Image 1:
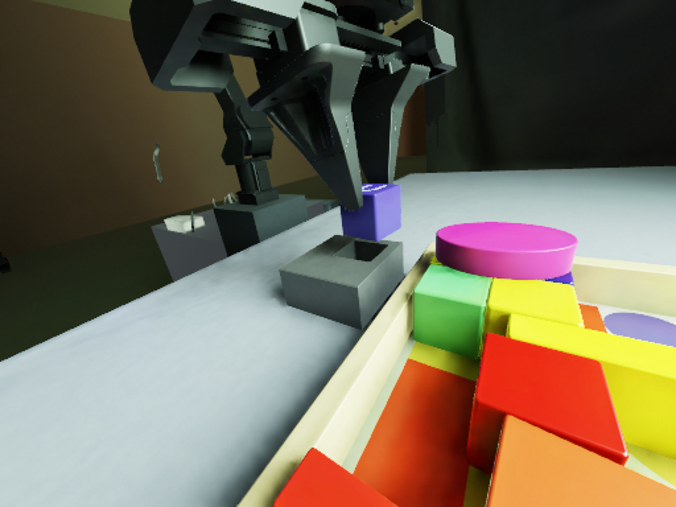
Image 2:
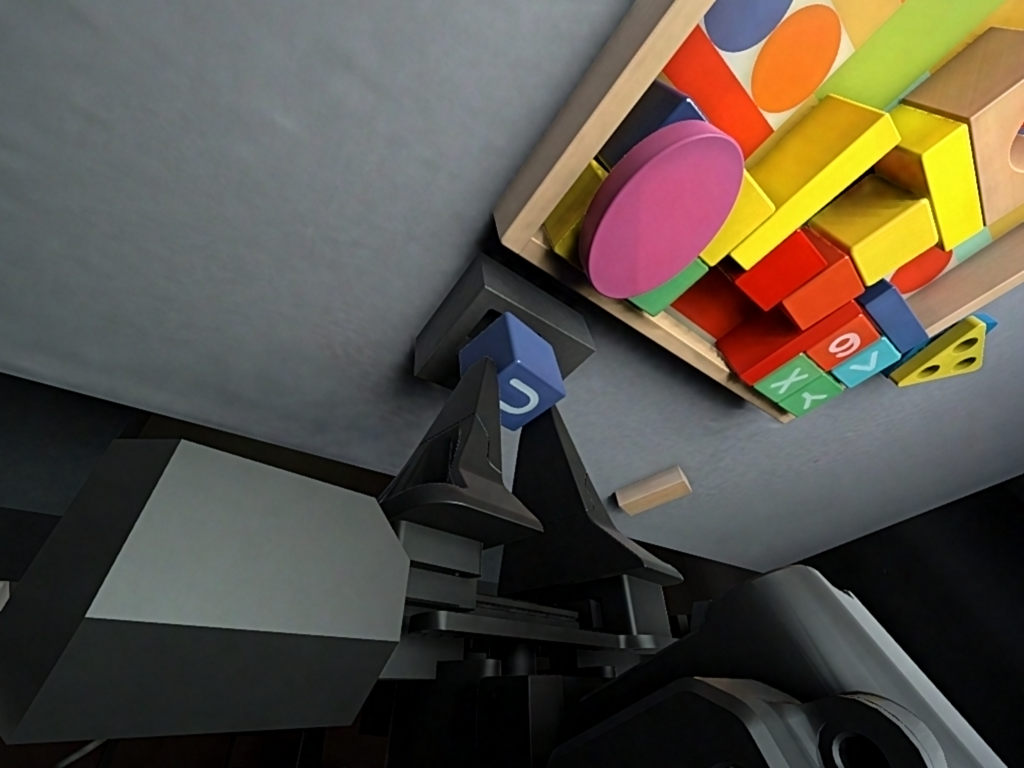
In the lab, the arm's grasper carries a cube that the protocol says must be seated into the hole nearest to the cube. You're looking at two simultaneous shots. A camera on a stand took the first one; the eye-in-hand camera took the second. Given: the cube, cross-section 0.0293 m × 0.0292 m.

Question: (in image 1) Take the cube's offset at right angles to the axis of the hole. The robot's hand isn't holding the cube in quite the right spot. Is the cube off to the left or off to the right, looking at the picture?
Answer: It's off to the right.

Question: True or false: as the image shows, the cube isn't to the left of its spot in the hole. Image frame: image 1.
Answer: True

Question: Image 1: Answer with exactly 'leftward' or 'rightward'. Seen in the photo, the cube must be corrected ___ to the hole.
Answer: leftward

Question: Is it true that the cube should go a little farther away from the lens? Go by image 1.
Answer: Yes

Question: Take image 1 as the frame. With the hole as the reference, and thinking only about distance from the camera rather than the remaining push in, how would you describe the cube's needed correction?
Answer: Further from the camera

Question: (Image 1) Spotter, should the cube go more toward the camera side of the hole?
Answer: No

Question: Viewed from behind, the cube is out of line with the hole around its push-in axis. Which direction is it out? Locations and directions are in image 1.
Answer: Clockwise

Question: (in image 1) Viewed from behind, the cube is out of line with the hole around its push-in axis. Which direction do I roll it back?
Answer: Counterclockwise
